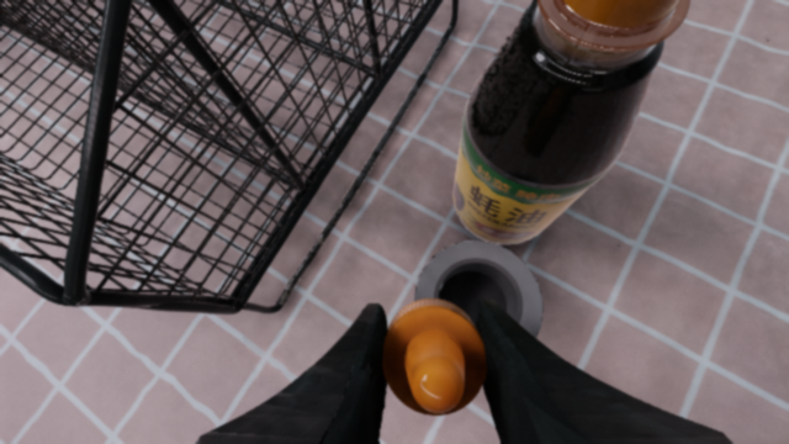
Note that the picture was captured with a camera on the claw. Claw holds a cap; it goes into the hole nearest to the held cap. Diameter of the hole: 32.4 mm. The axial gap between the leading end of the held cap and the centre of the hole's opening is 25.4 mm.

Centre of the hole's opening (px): (477, 301)
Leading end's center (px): (432, 346)
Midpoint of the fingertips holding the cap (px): (430, 325)
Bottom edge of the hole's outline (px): (480, 342)
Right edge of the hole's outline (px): (517, 301)
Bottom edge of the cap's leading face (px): (433, 396)
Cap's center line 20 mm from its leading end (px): (433, 360)
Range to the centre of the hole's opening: 15.2 cm
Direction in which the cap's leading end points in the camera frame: [0.09, 0.15, 0.98]
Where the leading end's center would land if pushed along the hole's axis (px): (432, 343)
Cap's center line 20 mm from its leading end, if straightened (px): (432, 349)
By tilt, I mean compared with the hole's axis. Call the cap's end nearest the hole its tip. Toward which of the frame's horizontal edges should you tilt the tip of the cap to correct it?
Toward the bottom edge
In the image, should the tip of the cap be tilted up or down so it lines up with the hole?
down
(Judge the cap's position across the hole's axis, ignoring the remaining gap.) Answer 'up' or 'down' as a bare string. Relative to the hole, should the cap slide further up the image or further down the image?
up
